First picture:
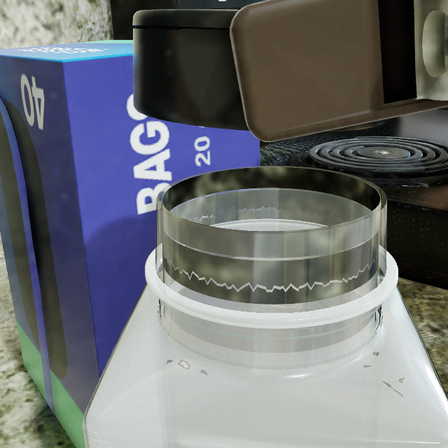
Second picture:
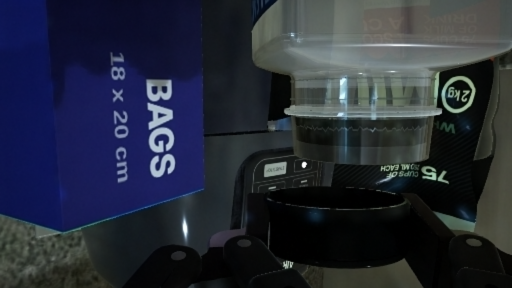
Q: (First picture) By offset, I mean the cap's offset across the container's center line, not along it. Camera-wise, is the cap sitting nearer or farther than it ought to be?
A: farther
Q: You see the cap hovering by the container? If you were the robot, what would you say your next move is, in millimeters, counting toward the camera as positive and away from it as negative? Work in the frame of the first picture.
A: +8.8 mm
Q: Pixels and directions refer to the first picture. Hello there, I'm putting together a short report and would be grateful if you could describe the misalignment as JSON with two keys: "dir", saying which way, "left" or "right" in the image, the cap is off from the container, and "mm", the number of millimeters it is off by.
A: {"dir": "left", "mm": 2.4}
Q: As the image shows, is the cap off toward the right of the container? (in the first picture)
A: No
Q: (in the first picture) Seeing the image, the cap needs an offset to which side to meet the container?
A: The right
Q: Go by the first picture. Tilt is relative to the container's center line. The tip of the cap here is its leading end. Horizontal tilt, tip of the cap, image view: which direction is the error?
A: Left
